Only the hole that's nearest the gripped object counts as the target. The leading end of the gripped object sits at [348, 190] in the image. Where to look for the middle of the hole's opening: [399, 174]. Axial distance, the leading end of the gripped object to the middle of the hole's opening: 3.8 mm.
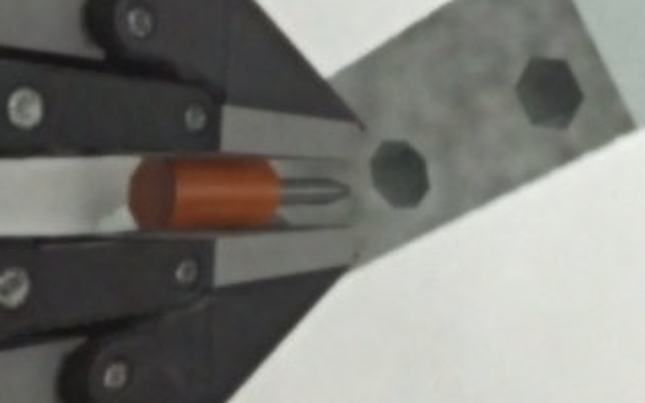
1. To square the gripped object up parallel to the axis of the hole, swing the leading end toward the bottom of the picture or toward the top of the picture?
up

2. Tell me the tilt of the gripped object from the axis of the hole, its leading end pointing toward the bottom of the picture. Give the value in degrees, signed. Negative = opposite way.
+16

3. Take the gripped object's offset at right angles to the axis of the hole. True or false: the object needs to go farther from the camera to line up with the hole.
False

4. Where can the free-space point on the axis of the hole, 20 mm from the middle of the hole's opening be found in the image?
[318, 204]

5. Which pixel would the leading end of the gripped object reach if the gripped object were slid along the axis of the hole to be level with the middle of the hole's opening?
[363, 185]

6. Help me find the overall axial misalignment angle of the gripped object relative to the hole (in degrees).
16
